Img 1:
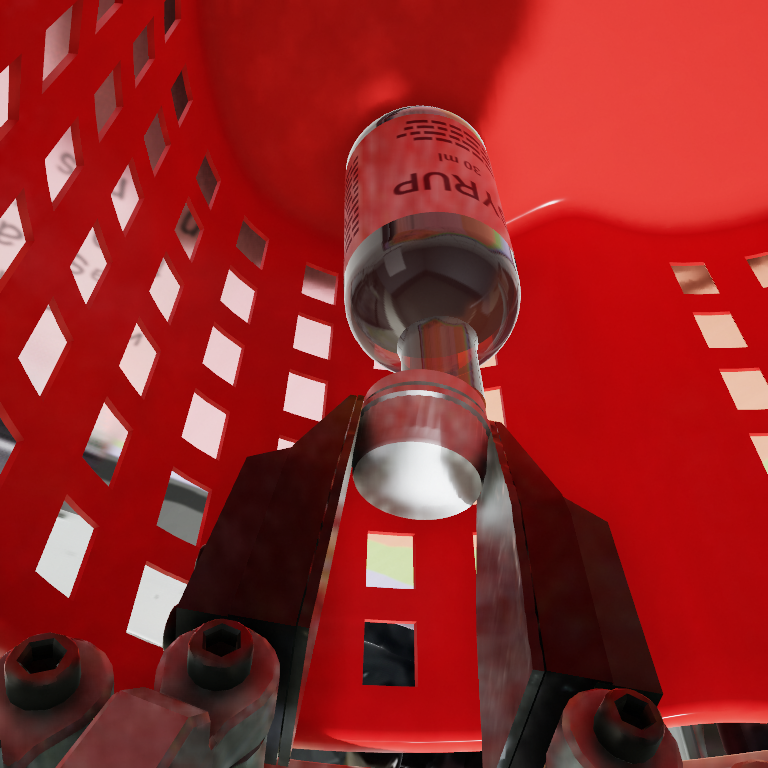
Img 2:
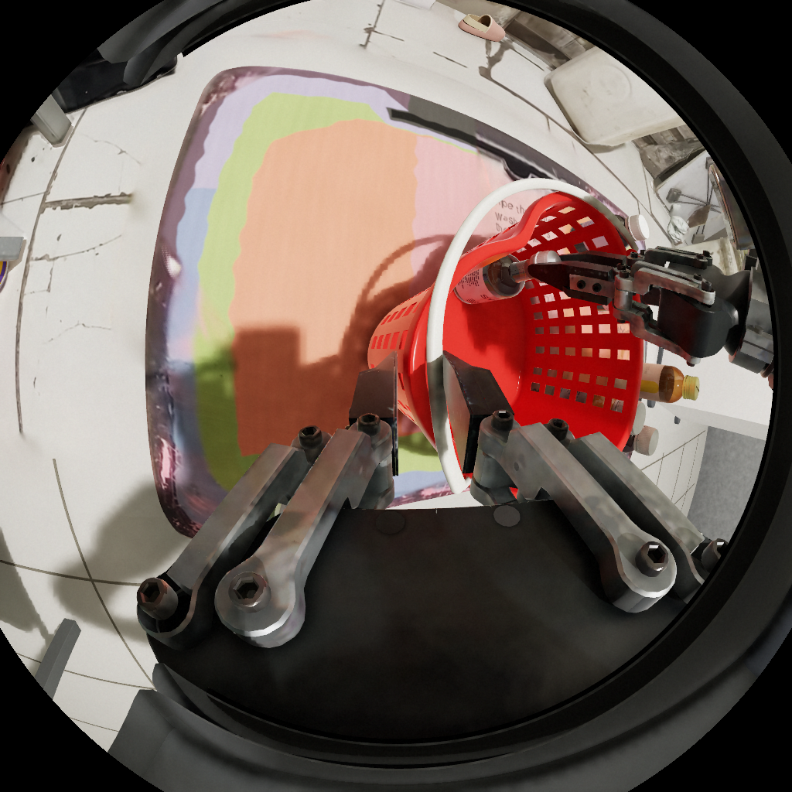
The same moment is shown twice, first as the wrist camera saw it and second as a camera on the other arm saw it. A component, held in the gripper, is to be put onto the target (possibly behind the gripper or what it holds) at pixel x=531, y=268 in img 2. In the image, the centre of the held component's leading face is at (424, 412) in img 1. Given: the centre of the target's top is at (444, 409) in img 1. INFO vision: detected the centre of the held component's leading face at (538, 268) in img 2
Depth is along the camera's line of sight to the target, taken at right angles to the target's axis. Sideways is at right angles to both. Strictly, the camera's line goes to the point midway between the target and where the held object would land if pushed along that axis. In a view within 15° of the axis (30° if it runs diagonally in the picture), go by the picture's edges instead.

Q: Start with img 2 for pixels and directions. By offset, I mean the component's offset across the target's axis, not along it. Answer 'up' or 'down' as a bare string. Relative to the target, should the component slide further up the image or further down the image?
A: up
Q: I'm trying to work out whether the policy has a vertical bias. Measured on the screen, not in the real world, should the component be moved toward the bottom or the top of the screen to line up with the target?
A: Top
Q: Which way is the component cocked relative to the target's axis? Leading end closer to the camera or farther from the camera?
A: Closer
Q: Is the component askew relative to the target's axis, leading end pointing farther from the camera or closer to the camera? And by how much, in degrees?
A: 8° closer
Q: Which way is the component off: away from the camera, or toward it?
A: away
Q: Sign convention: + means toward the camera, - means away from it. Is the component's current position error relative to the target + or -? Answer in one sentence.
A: The error is -.
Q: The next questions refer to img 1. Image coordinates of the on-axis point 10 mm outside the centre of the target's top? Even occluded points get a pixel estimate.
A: (450, 454)
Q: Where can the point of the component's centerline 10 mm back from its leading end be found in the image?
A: (419, 457)
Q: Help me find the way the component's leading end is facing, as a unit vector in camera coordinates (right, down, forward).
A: [0.11, -0.71, 0.70]
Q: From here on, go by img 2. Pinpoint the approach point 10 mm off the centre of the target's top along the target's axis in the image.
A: (541, 266)
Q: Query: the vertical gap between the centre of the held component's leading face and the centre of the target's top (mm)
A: 2.4
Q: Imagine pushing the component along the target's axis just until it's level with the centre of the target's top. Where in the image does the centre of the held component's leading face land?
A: (535, 269)
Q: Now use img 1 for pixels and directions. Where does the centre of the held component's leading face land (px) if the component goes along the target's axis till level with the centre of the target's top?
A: (423, 401)
